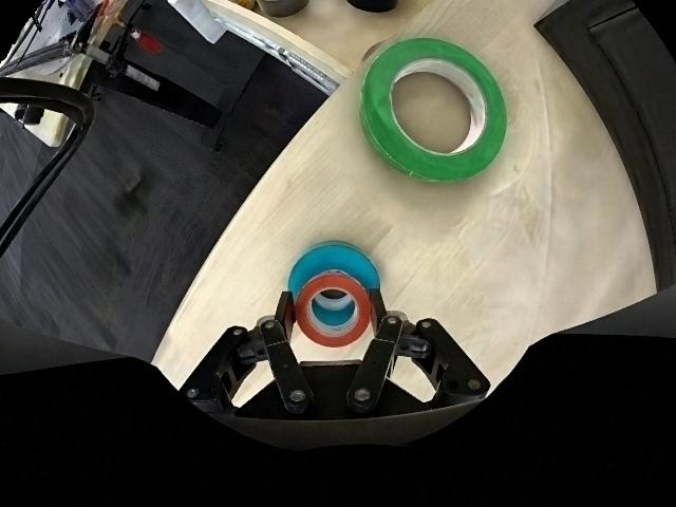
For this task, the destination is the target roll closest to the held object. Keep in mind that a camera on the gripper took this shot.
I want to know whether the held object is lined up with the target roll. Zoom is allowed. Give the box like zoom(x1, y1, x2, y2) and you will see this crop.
zoom(240, 230, 430, 420)
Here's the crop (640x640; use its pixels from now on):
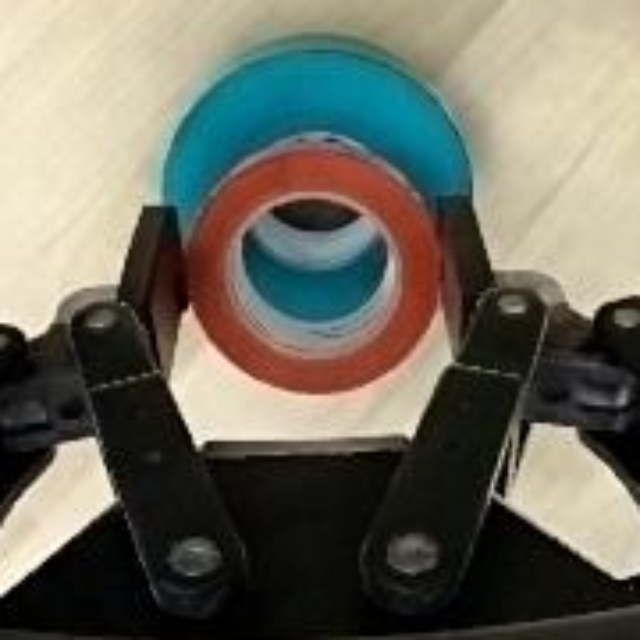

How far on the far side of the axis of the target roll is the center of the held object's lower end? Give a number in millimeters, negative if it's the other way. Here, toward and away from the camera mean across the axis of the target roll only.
+8

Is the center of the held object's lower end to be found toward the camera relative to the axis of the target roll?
no

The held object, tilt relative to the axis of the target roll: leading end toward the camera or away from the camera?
away

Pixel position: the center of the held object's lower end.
(315, 253)

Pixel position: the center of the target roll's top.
(316, 204)

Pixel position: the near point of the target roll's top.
(322, 49)

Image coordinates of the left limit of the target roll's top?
(159, 197)

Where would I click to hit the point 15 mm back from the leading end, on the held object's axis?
(313, 270)

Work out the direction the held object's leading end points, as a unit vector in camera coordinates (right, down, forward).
[0.00, -0.04, 1.00]

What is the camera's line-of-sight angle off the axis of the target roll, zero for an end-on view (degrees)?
22.5 degrees

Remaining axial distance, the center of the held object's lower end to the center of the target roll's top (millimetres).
9 mm

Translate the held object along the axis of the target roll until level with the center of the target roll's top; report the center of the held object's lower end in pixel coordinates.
(315, 236)
